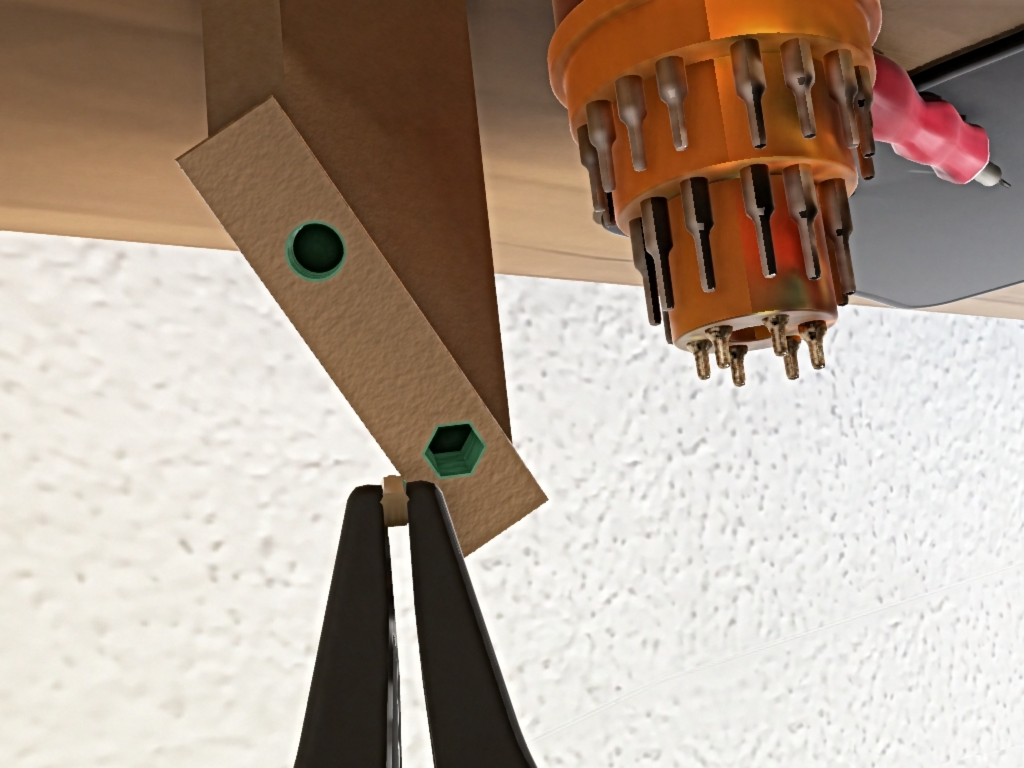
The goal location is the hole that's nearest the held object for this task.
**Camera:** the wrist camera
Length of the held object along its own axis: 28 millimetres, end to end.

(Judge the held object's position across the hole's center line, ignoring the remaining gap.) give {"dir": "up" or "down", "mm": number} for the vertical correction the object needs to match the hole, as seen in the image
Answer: {"dir": "up", "mm": 2.7}
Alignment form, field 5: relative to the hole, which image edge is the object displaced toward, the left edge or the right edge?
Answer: Left edge
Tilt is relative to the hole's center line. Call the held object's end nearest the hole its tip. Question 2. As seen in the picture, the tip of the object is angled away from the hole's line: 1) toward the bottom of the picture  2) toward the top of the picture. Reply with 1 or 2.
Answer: 1
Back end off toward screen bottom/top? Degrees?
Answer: Toward screen top, 7.5°
